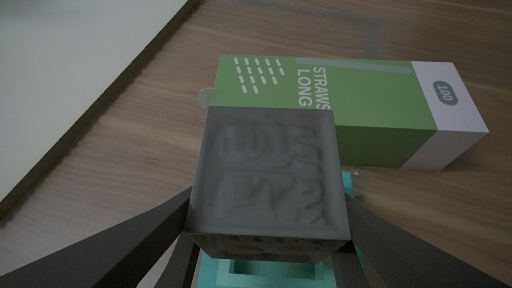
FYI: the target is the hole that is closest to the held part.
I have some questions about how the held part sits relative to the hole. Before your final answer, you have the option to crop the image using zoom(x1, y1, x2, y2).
zoom(170, 88, 370, 288)
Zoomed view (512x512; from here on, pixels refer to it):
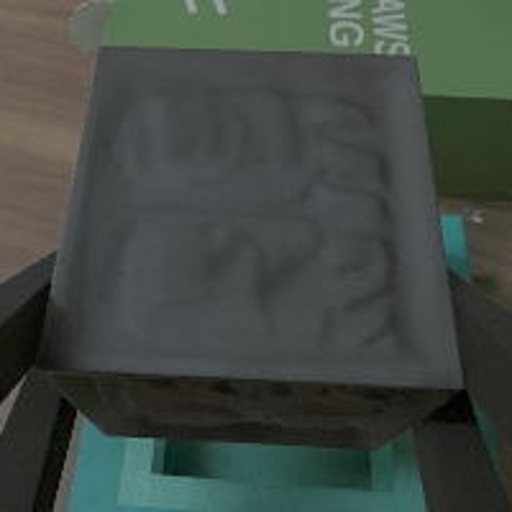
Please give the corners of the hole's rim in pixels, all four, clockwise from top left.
(176, 250), (379, 262), (395, 493), (150, 474)
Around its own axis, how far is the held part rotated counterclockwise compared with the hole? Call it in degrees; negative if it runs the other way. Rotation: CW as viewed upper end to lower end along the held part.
1
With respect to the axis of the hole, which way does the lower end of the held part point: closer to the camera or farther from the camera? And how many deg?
1 degree farther
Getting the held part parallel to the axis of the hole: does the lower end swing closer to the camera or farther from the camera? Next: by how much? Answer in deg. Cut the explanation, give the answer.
1 degree closer
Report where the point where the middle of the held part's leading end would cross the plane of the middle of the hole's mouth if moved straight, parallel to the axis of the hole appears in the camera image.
(242, 342)
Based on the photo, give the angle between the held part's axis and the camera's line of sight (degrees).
18
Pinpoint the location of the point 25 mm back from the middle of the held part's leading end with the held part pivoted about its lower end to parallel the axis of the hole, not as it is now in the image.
(247, 262)
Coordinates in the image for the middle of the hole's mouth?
(274, 359)
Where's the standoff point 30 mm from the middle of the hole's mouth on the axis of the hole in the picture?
(283, 320)
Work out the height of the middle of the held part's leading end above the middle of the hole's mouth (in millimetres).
26
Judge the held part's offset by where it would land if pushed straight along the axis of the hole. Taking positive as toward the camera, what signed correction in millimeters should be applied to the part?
+3 mm
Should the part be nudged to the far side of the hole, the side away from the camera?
No
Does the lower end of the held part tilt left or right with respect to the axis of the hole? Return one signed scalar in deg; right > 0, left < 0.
0
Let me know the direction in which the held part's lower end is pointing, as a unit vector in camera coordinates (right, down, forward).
[0.01, 0.54, 0.84]
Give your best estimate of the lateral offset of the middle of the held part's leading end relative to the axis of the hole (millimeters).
9
